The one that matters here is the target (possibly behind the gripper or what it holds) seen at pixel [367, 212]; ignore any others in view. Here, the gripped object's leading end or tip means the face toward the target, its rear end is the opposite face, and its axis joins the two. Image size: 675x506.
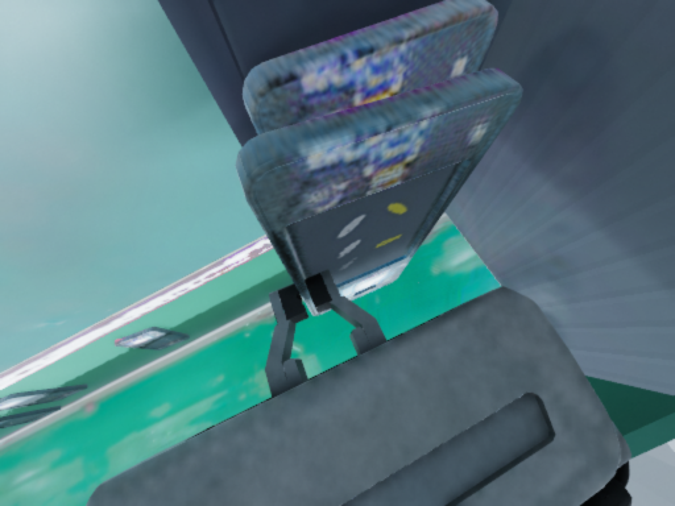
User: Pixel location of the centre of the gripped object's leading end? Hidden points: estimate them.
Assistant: (358, 247)

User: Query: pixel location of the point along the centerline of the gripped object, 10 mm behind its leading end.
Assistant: (365, 260)

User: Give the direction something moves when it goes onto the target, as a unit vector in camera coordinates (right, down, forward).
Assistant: [-0.41, -0.83, 0.37]

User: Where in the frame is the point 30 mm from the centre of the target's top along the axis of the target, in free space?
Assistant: (390, 251)

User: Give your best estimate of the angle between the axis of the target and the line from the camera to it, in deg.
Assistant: 63°

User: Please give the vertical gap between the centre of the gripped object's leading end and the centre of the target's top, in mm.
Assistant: 18 mm

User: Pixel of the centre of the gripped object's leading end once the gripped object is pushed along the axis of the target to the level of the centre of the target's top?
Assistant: (345, 223)

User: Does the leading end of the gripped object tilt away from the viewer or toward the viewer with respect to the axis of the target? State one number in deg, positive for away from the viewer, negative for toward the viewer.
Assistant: 1

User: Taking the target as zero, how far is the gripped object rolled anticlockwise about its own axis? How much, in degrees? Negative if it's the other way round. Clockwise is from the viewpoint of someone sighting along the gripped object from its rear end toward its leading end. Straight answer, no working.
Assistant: -4
